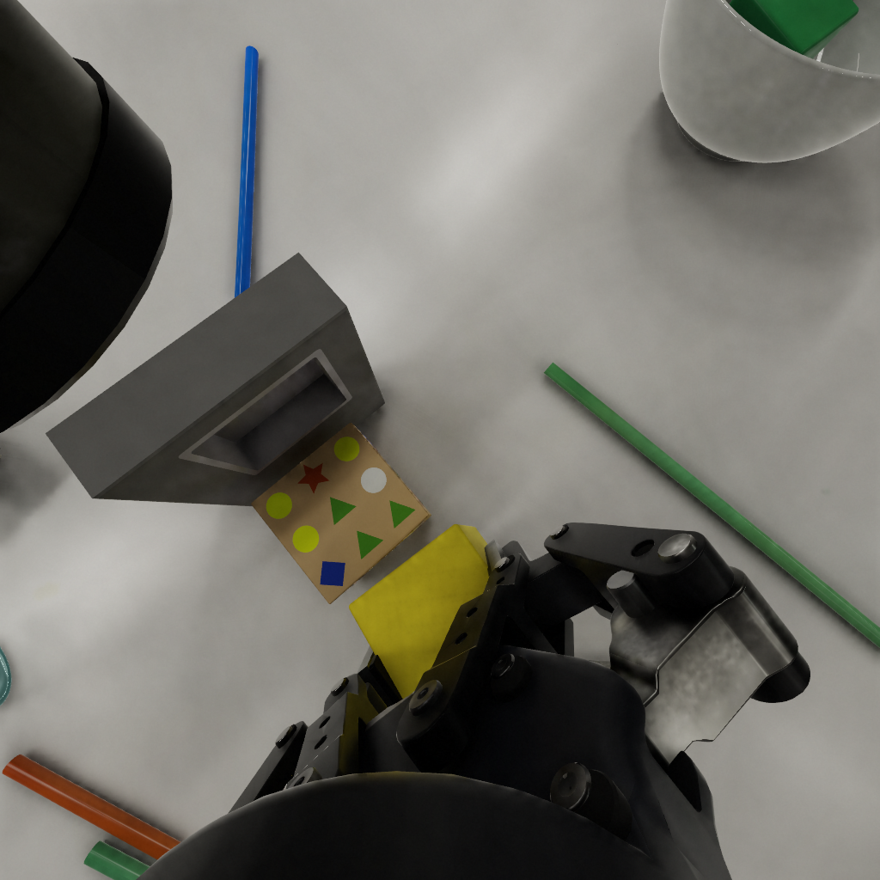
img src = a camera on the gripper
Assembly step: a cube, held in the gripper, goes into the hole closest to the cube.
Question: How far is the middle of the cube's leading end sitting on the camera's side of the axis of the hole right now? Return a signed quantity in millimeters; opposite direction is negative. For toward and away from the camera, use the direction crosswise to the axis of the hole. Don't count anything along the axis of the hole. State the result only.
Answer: -17.4

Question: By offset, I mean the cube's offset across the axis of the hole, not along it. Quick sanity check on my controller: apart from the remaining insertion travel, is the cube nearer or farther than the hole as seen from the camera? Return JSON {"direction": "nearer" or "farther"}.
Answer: {"direction": "farther"}

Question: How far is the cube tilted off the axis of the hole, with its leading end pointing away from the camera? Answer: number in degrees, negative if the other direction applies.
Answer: +10

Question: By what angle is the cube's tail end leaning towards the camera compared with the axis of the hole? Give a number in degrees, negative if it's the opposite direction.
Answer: +10

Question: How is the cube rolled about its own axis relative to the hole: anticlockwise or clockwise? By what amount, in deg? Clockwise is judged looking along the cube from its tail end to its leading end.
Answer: 9° anticlockwise

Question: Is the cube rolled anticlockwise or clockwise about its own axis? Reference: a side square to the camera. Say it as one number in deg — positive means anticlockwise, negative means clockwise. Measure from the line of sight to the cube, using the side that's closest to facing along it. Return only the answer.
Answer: +14

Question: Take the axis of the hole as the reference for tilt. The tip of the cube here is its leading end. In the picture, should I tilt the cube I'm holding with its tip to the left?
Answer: Yes

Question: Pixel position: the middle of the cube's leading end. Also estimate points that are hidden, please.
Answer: (419, 560)

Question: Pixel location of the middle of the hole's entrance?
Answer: (282, 421)

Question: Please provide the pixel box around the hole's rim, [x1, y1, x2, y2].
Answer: [189, 356, 346, 470]

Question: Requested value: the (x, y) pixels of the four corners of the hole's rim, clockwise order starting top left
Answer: (189, 453), (315, 356), (346, 399), (257, 470)

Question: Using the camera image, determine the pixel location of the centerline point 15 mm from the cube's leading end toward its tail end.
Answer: (440, 591)

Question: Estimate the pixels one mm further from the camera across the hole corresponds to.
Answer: 1.0

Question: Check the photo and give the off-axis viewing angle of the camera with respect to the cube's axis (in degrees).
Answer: 84

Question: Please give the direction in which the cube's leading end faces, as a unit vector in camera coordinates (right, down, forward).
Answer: [-0.57, -0.76, 0.31]

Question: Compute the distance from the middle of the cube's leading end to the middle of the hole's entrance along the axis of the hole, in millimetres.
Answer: 76.0

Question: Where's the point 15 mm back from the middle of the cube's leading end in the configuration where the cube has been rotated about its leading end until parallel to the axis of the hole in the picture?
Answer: (443, 588)

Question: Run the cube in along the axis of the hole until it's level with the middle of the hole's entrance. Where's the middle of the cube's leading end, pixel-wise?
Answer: (306, 424)

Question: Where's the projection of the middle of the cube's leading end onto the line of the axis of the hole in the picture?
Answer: (408, 574)

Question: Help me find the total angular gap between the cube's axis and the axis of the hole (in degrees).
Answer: 12
